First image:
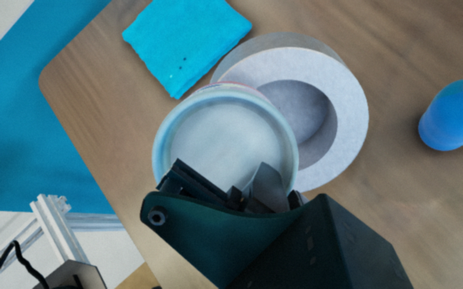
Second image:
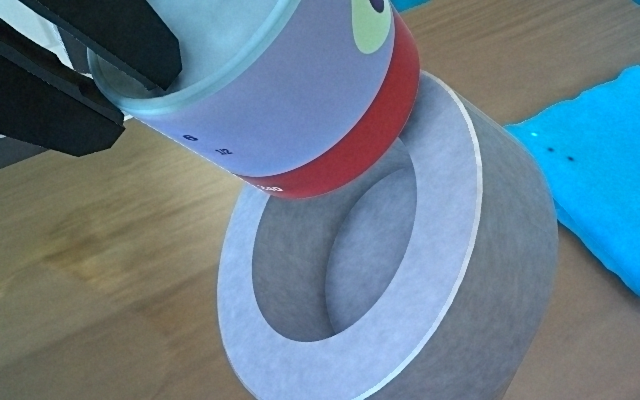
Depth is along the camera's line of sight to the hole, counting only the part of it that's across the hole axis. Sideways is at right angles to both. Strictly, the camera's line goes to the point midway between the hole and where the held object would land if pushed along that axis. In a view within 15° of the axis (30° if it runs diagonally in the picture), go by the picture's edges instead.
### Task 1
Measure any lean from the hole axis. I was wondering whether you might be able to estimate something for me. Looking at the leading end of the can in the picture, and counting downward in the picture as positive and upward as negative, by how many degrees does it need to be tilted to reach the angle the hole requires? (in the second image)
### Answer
-6°
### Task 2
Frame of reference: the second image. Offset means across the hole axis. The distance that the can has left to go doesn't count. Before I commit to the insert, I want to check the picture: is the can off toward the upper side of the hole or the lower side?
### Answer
It's off toward the upper side in the picture.
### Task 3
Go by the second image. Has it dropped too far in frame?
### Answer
No
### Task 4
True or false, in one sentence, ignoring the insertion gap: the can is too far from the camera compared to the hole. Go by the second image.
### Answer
True, it is too far from the camera.
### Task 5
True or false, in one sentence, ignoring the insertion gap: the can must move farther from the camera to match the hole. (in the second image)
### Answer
False, it must not move farther from the camera.
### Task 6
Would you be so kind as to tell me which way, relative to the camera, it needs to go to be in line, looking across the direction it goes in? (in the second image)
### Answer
Toward the camera
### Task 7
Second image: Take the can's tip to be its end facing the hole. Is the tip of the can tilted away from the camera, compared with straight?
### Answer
Yes
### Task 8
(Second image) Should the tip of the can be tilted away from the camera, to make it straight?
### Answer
No
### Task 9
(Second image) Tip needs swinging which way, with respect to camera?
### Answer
Toward the camera.
